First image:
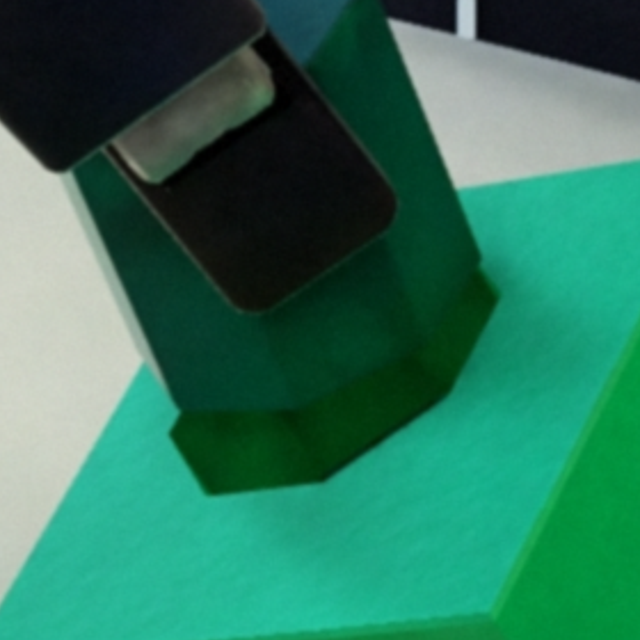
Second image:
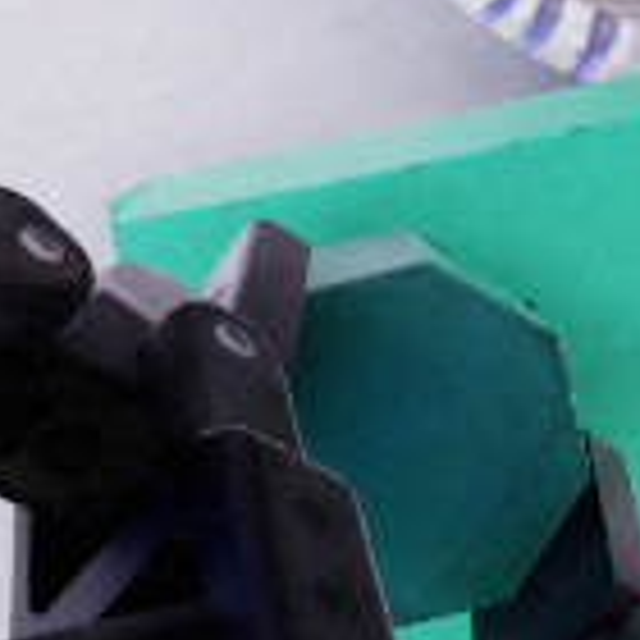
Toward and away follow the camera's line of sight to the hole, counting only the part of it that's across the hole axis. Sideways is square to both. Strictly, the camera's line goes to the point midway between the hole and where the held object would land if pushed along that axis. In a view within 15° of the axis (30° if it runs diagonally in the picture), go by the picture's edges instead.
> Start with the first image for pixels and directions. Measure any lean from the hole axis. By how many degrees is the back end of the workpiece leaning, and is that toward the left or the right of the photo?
10°, toward the right.

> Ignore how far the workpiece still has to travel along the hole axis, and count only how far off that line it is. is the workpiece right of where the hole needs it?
yes

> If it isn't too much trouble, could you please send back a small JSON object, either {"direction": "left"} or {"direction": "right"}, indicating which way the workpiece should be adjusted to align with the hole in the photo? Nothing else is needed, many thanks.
{"direction": "left"}

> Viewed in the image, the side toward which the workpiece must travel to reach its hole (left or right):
Left

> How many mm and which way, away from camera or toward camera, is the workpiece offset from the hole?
3.4 mm away from the camera.
